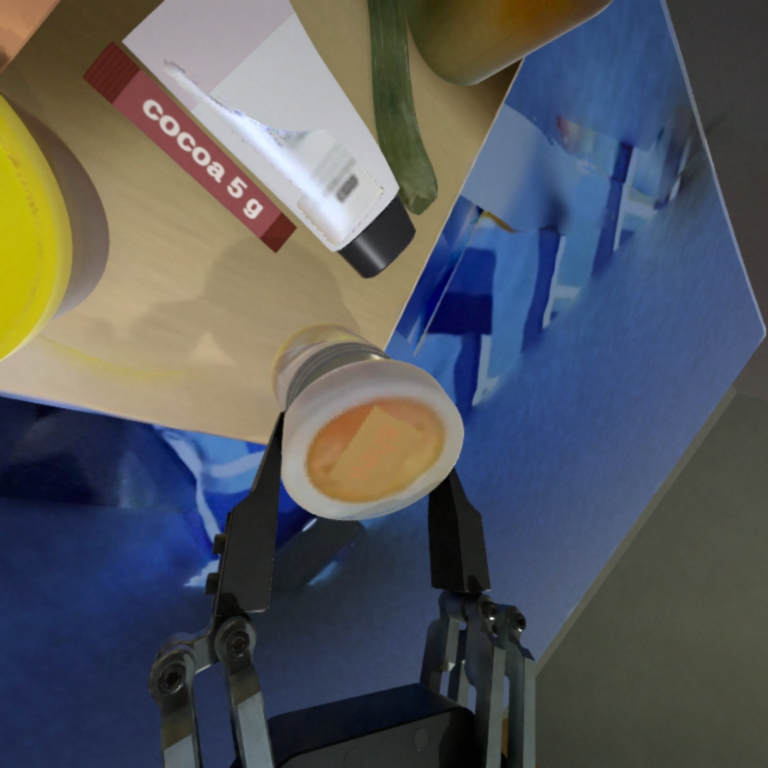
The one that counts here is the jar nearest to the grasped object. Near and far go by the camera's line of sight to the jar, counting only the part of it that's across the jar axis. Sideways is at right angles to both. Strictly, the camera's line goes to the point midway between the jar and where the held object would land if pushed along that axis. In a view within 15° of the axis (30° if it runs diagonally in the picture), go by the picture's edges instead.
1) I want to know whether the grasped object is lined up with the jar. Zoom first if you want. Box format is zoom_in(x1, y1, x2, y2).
zoom_in(210, 250, 490, 530)
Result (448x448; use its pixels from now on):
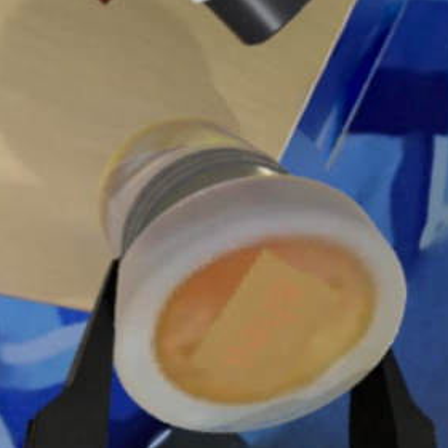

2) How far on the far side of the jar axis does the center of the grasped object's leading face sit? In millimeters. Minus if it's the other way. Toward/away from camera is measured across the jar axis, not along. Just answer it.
-7

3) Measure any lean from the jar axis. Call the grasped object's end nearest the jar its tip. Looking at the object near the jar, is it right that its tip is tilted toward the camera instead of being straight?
Yes

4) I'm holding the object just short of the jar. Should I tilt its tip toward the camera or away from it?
Away from the camera.

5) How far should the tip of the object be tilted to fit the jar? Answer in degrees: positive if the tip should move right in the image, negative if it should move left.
-13.6°
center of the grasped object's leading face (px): (254, 293)
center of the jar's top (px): (232, 256)
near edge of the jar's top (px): (172, 184)
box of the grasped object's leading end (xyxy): [111, 173, 380, 385]
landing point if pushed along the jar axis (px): (215, 245)
